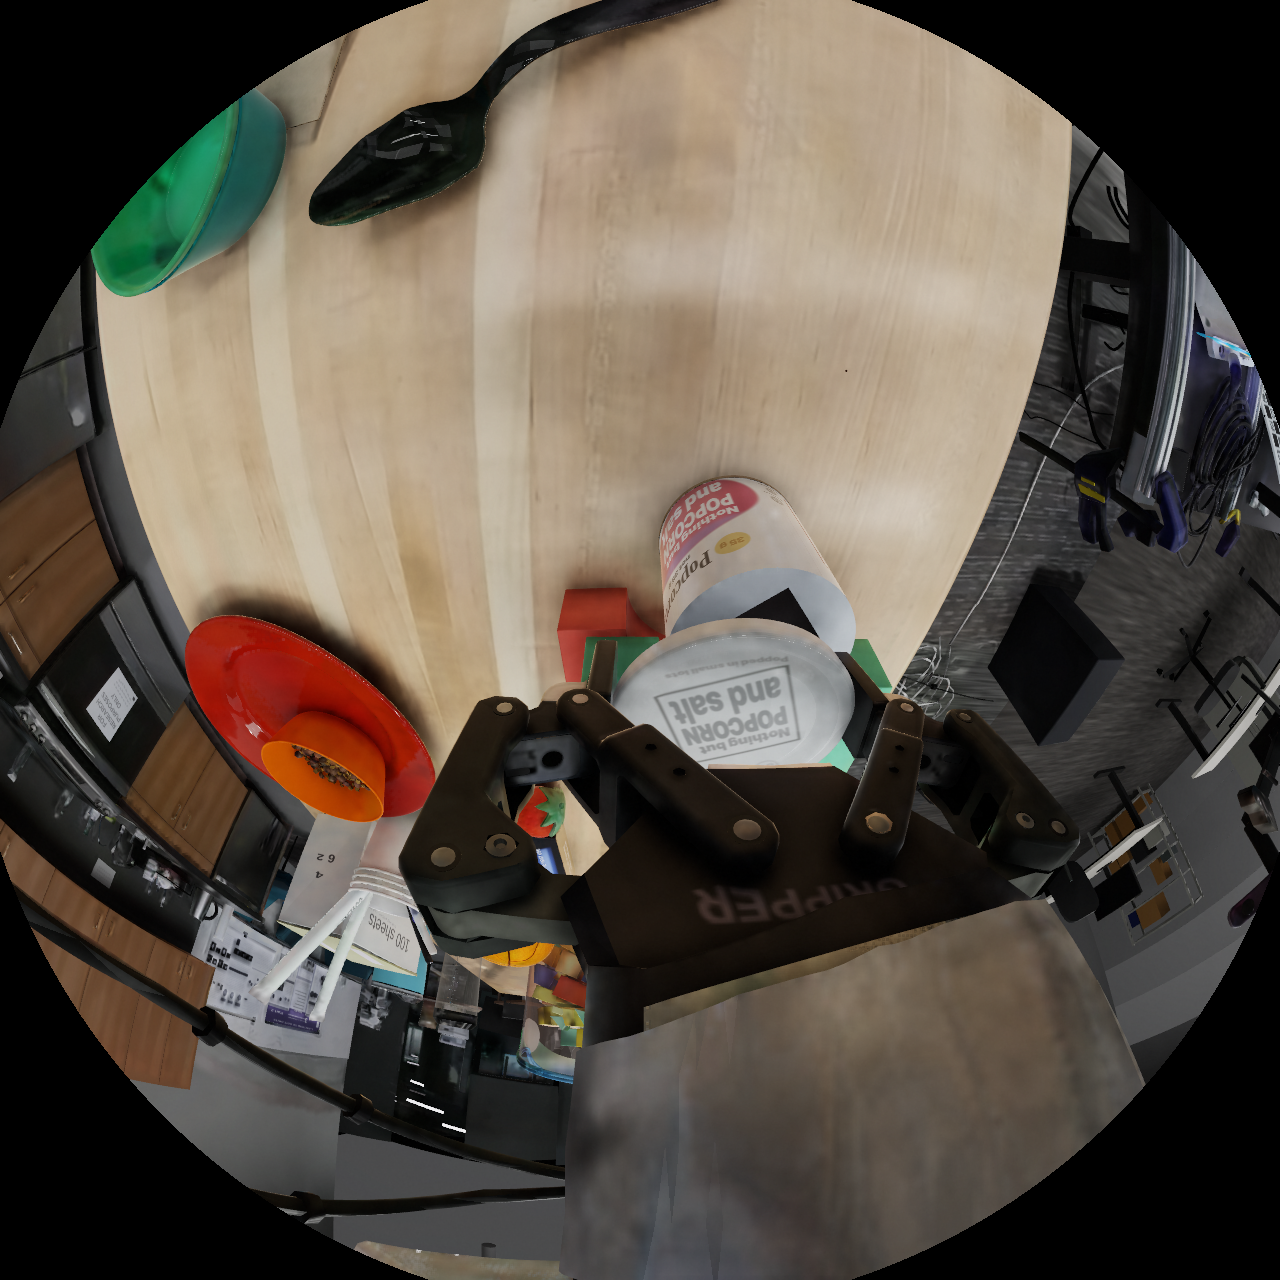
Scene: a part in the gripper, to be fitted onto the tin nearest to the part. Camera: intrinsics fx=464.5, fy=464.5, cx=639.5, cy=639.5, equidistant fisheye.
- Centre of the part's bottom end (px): [731, 713]
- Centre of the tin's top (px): [764, 651]
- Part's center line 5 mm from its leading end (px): [733, 725]
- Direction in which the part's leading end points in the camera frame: [0.02, -0.64, 0.77]
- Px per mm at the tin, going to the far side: 1.9
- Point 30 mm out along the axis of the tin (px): [782, 711]
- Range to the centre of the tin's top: 17.8 cm
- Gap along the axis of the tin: 31.0 mm
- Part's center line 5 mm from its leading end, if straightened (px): [733, 725]
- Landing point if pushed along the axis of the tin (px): [719, 650]

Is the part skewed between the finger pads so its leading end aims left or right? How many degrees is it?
0°

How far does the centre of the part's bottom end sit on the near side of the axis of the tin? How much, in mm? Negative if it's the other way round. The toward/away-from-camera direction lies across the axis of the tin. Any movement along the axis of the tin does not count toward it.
6.4

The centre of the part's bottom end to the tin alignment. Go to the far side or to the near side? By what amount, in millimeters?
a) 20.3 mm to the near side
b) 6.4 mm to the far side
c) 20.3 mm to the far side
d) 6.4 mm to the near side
b

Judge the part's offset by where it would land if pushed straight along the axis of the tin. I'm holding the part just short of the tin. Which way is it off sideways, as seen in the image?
Left.

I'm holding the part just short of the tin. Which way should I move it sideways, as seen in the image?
Right.

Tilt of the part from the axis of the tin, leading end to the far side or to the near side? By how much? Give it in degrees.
Far side, 1°

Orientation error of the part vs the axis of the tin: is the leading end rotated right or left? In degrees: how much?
Right, 1°
